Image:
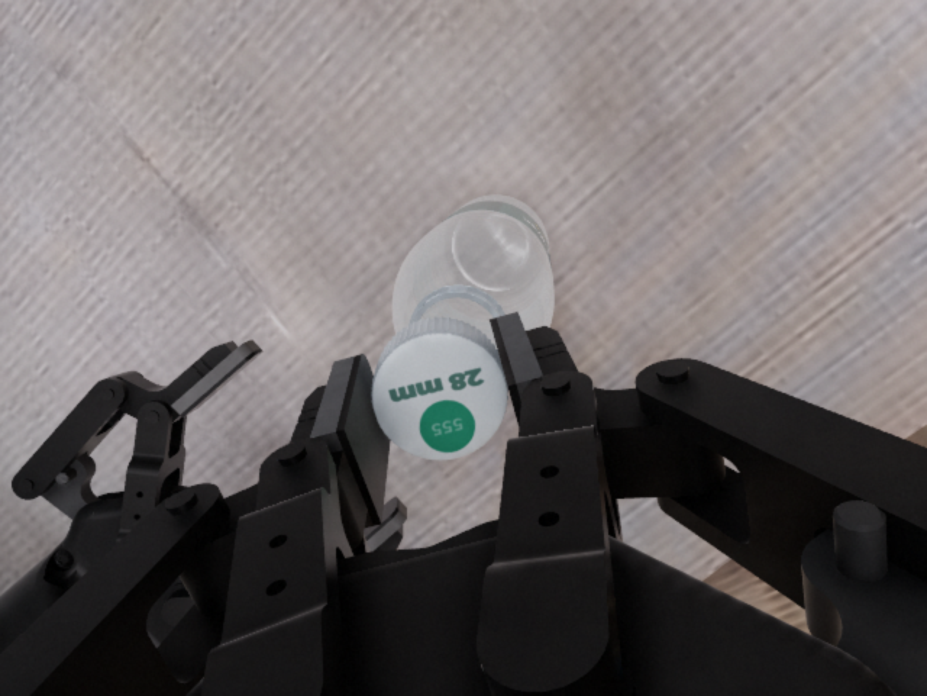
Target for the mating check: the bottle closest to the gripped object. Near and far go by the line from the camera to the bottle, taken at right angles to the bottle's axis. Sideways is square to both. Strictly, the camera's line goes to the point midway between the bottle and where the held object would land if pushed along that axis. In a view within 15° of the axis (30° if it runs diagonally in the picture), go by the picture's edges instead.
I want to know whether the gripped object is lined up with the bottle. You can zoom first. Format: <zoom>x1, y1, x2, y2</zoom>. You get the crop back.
<zoom>330, 200, 590, 460</zoom>
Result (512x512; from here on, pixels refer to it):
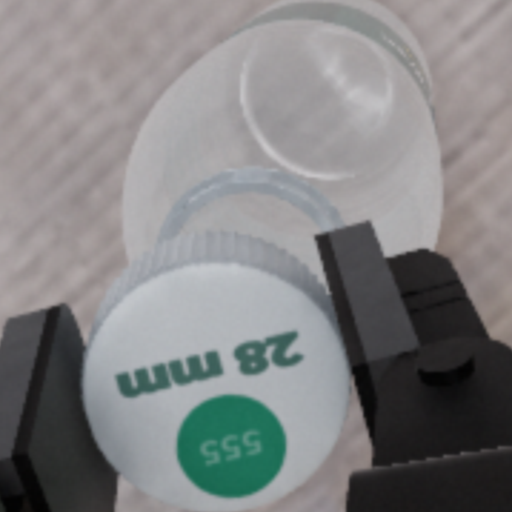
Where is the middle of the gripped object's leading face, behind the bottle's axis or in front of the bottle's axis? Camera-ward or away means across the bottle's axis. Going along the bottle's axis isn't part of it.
in front
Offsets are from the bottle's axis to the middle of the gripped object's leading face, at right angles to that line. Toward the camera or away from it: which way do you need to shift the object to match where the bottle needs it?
Away
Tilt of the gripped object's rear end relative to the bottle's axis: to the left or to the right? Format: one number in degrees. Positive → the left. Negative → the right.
-6
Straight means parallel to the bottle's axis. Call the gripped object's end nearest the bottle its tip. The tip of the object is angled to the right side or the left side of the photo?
It is angled to the left side.
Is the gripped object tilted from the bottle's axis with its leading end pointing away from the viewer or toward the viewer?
away
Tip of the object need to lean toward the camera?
Yes
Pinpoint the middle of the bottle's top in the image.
(242, 297)
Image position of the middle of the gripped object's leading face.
(217, 354)
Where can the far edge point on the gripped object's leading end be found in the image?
(166, 464)
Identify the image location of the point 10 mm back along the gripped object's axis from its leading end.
(216, 380)
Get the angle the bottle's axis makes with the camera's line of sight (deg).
16°
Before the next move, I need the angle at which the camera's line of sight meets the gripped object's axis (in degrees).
17°
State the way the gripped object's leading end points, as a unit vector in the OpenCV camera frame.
[-0.01, -0.24, 0.97]
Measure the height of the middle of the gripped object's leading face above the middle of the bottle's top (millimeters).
34.2 mm
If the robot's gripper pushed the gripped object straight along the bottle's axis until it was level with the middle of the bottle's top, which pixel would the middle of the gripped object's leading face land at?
(250, 286)
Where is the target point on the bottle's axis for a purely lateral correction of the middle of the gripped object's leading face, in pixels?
(207, 368)
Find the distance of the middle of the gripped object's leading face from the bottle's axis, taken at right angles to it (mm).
2.2 mm
